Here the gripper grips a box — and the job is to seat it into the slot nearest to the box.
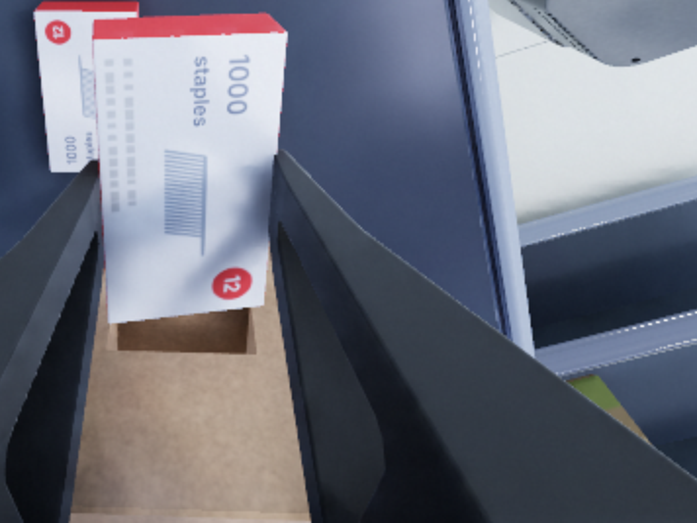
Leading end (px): [183, 293]
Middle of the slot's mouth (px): [182, 323]
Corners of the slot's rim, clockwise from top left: [115, 296], [250, 299], [257, 354], [105, 350]
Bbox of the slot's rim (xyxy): [105, 296, 257, 354]
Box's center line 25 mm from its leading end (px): [184, 206]
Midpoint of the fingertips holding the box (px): [186, 174]
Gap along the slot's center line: 30.2 mm
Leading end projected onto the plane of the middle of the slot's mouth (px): [181, 381]
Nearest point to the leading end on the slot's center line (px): [183, 241]
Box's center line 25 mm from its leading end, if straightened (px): [185, 207]

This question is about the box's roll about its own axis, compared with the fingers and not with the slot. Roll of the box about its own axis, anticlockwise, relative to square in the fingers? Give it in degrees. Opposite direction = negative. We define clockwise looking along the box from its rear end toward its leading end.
8

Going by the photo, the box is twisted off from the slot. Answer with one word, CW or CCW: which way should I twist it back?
CW

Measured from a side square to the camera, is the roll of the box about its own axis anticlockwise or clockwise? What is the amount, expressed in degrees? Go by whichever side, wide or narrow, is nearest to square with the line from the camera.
Anticlockwise, 9 degrees

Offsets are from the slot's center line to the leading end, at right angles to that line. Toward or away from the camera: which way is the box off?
Toward the camera

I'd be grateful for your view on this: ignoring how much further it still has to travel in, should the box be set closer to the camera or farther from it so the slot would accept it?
farther
